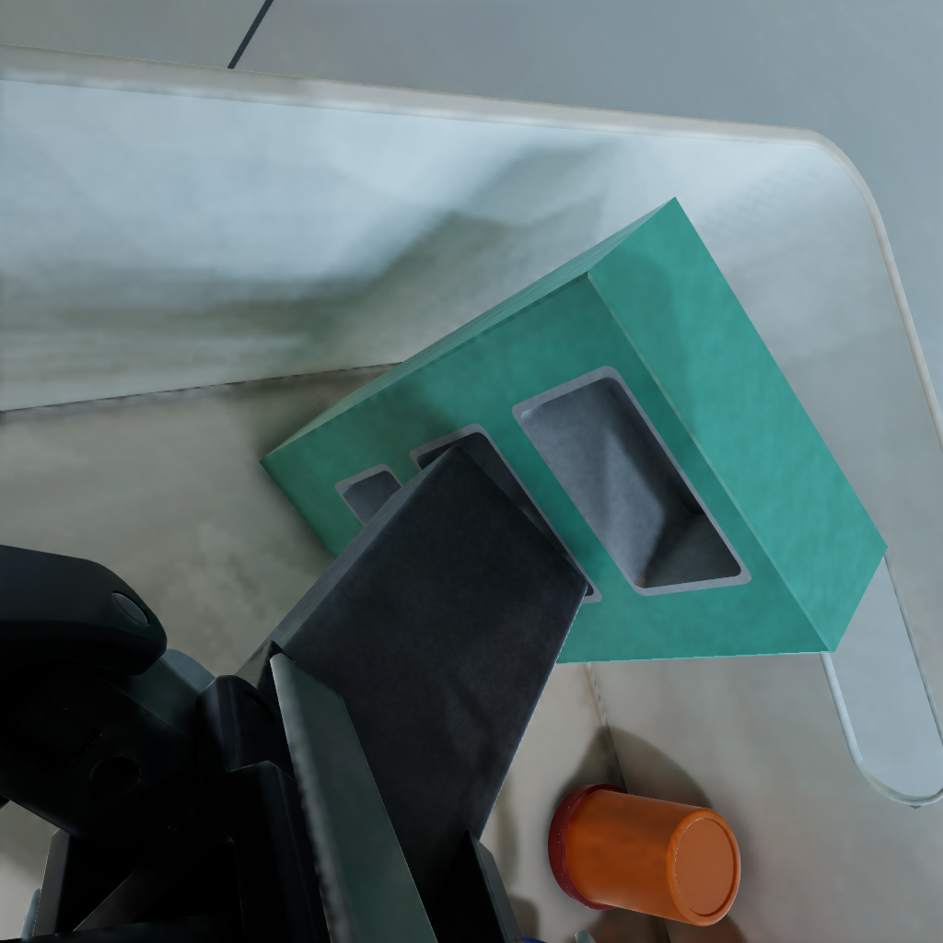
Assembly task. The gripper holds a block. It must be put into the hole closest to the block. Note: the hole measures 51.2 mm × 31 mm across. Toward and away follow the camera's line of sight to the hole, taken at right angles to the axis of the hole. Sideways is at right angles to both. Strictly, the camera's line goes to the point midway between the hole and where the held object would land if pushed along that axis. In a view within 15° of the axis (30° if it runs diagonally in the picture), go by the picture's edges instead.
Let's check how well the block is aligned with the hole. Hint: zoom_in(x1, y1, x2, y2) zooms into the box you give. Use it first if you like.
zoom_in(140, 250, 720, 830)
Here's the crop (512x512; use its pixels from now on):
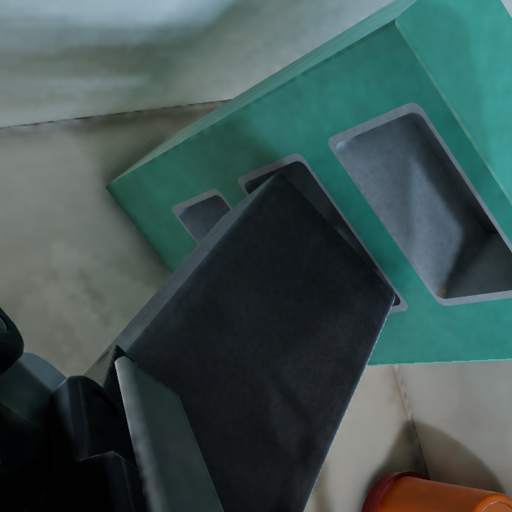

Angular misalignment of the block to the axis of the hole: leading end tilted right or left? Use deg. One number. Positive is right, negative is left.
-7

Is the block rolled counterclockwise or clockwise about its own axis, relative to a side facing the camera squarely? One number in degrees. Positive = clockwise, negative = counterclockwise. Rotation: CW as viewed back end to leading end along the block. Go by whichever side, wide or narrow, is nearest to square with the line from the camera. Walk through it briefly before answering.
Across its leading end, its midline runs from [251, 192] to [365, 312]
Square to the camera, that would run from [238, 207] to [380, 299]
So it's rolled about 18° clockwise
Final answer: 18

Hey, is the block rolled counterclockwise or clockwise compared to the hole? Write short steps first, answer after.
Across its leading end, its midline runs from [251, 192] to [365, 312]
Matched to the hole, that would run from [259, 187] to [356, 316]
So it's rolled about 8° counterclockwise
Final answer: counterclockwise

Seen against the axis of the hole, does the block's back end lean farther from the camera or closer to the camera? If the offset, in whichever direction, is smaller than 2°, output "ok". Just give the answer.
closer

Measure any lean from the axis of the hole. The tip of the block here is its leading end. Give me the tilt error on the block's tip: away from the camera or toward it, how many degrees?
Away from the camera, 17°

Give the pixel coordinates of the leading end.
[309, 253]

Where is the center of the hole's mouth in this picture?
[320, 242]

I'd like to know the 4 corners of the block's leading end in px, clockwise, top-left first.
[222, 215], [282, 166], [400, 292], [333, 330]

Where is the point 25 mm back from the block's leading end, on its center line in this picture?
[275, 306]

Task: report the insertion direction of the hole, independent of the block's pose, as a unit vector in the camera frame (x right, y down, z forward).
[0.59, -0.57, 0.57]

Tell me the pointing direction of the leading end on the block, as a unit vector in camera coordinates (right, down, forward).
[0.37, -0.49, 0.79]

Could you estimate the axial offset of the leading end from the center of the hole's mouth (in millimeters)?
5.2

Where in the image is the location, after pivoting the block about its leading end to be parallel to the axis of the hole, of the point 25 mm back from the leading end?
[255, 310]

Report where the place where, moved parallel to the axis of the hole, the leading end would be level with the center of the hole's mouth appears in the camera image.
[319, 242]

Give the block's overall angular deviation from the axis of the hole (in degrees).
18
